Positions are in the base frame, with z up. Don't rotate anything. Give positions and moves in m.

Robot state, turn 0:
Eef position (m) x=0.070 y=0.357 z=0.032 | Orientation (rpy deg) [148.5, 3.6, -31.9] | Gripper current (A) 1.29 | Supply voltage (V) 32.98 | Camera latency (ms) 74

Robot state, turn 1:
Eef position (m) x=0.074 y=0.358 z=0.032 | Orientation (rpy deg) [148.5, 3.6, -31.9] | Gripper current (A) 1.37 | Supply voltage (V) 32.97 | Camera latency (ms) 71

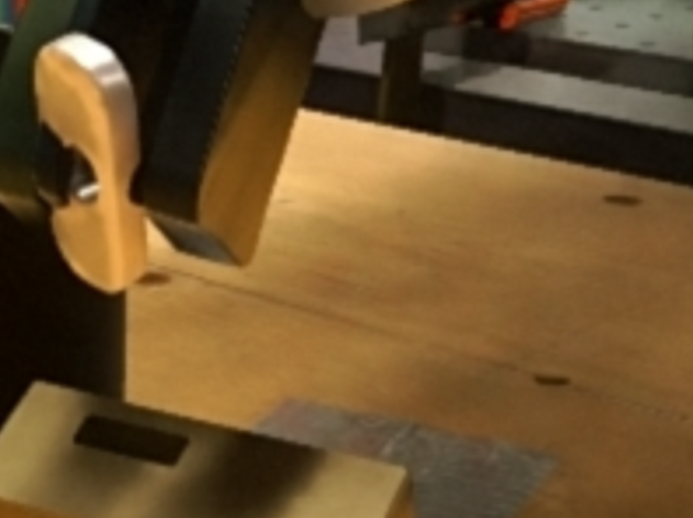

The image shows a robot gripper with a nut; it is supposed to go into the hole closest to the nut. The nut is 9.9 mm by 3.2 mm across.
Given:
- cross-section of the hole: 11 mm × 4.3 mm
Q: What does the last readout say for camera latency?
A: 71 ms
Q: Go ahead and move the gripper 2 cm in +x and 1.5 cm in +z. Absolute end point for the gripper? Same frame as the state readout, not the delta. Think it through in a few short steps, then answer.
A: Now at x=0.074 y=0.358 z=0.032
Move by x=0.020 y=0.000 z=0.015
x: 0.074 + 0.020 = 0.094
y: 0.358 + 0.000 = 0.358
z: 0.032 + 0.015 = 0.047
Answer: x=0.094 y=0.358 z=0.047
